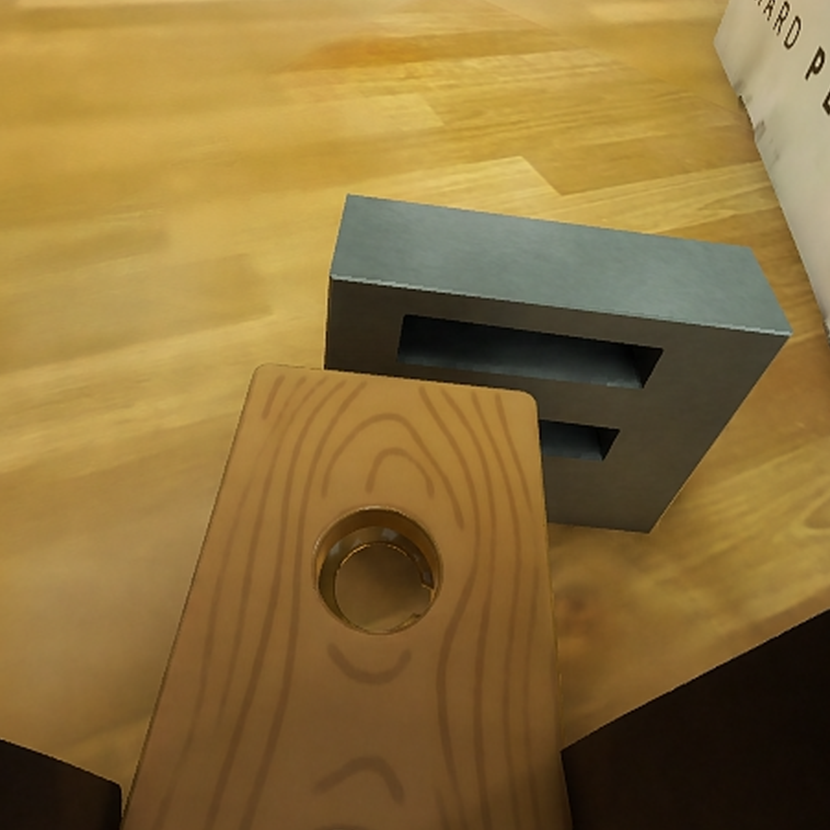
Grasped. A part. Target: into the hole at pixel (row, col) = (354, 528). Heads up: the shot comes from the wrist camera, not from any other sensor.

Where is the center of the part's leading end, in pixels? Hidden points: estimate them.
(394, 389)
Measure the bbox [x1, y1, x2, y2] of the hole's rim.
[396, 313, 666, 391]
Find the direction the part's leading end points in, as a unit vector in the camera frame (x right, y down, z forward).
[0.05, -0.69, 0.72]
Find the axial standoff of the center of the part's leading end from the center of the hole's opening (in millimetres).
8.8 mm
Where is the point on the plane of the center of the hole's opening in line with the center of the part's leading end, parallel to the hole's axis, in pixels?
(398, 345)
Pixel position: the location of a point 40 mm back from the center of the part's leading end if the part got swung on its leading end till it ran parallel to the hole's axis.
(365, 697)
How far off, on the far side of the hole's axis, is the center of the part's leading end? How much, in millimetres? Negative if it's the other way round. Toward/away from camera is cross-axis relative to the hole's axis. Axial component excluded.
-2.1
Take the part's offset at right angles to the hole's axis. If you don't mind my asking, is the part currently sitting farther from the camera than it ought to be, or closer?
closer
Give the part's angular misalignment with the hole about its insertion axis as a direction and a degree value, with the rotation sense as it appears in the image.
anticlockwise 3 deg
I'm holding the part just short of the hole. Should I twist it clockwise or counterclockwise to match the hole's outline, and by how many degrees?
Clockwise, 3 degrees.
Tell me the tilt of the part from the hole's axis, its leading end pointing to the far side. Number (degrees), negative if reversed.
-3
